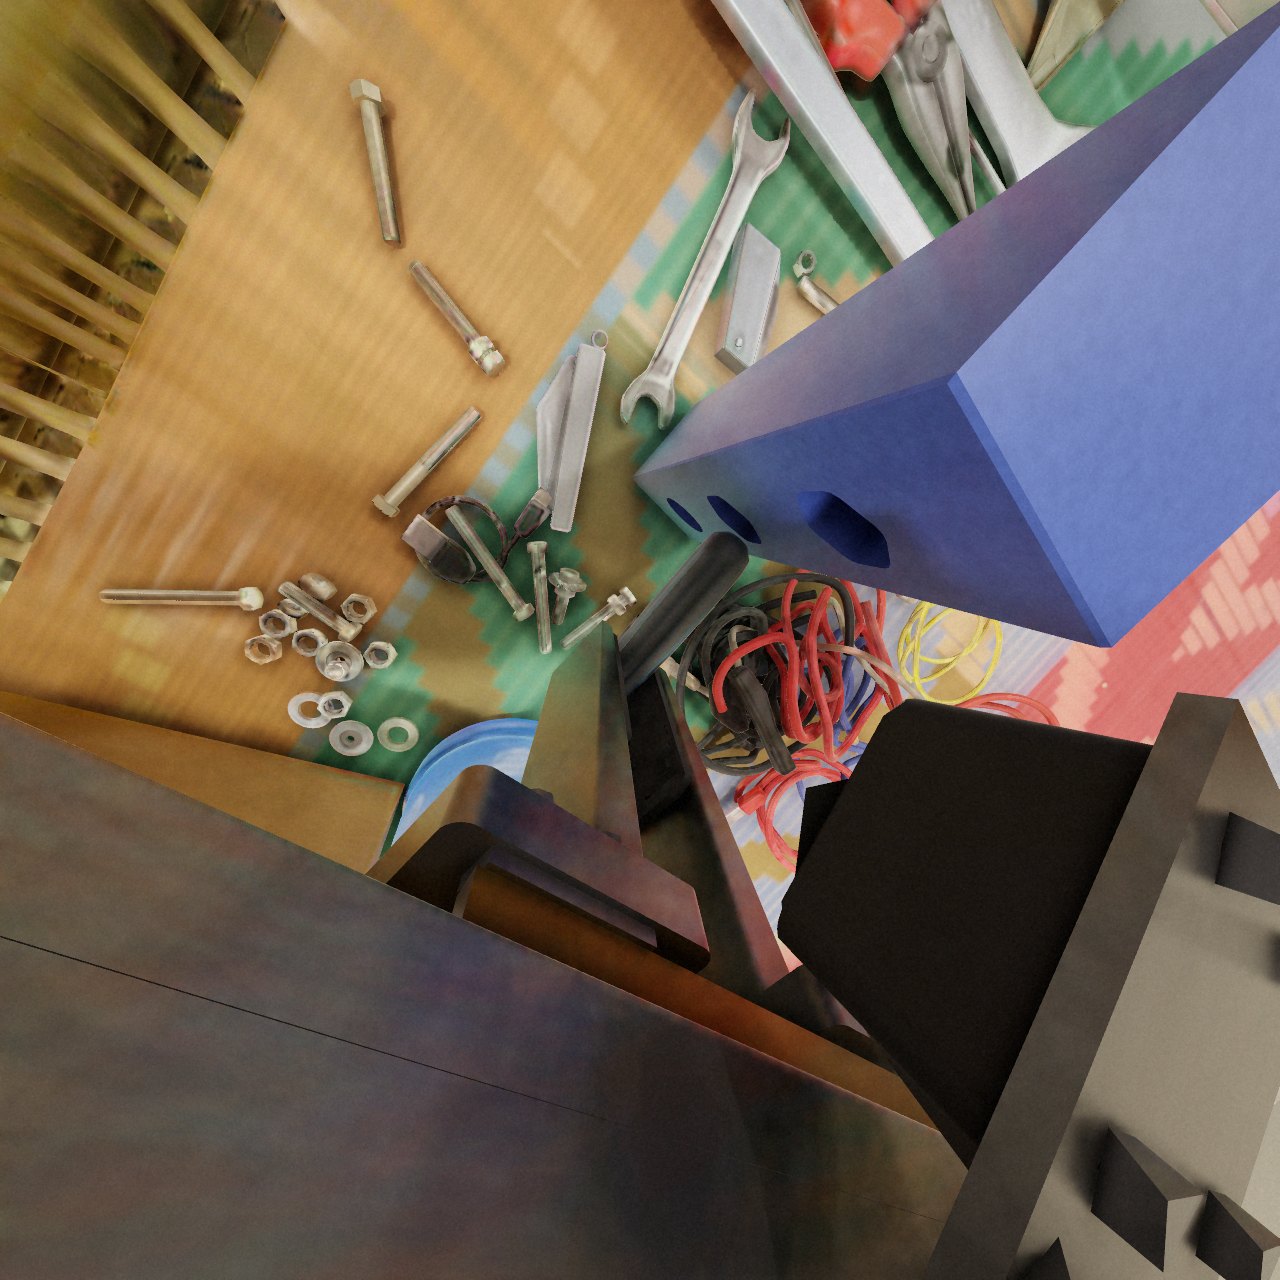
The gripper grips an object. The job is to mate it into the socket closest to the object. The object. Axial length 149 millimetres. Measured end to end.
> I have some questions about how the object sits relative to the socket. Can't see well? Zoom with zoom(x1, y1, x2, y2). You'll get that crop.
zoom(630, 450, 870, 690)
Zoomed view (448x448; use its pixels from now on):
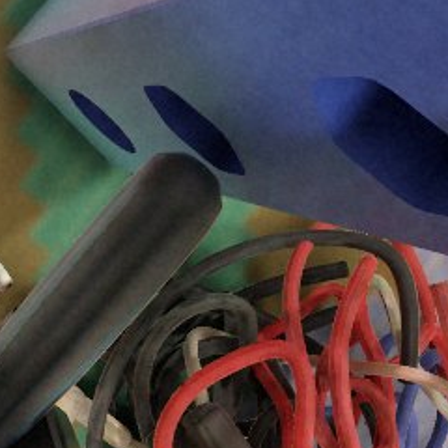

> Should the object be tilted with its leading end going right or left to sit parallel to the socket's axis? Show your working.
Leading end at [201, 167]
30 mm back along its center line: [71, 317]
If it were straight, that would be at [67, 313]
The difference has a component of 5.7 px right
At about 6.47 px/mm, that's 5.7 / 6.47 = 0.9 mm
Its back end leans asin(0.9 / 30) = 2° that way, so its leading end points left
So: right

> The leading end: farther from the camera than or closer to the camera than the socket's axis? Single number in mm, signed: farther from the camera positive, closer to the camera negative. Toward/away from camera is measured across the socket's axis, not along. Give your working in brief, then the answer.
Leading end at [201, 167], socket at [193, 130]
Gap along the axis ≈ 4.2 mm
Pushed straight in, it lands at [220, 146]
Its miss has a component of 6.8 px closer to the camera
Scale that way ≈ 1.69 px/mm
Offset = 6.8 / 1.69 = 4.0 mm
So: -4.0

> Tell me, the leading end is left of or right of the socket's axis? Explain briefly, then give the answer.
Leading end at [201, 167], socket at [193, 130]
Gap along the axis ≈ 4.2 mm
Pushed straight in, it lands at [220, 146]
Its miss has a component of 30.2 px right
Scale that way ≈ 6.52 px/mm
Offset = 30.2 / 6.52 = 4.6 mm
So: right

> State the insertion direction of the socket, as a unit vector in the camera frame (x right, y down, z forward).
[0.67, -0.73, -0.10]

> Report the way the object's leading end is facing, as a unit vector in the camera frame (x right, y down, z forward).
[0.65, -0.76, -0.06]
